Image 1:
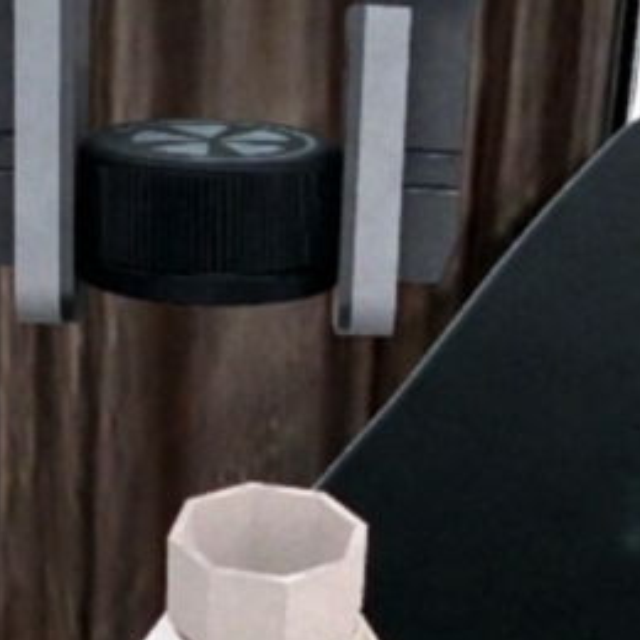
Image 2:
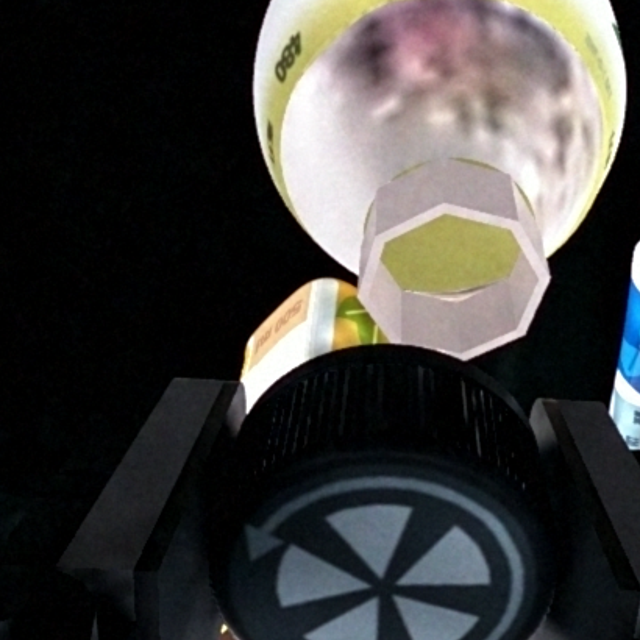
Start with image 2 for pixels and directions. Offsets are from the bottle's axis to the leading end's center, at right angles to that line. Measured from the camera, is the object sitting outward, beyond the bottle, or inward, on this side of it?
Inward
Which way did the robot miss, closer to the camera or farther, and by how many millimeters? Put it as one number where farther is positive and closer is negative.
-1.0 mm
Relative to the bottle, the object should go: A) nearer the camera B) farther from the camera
B
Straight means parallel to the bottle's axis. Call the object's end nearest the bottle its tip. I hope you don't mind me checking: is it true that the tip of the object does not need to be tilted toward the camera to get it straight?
No
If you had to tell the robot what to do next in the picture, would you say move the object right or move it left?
I'd say move it right.
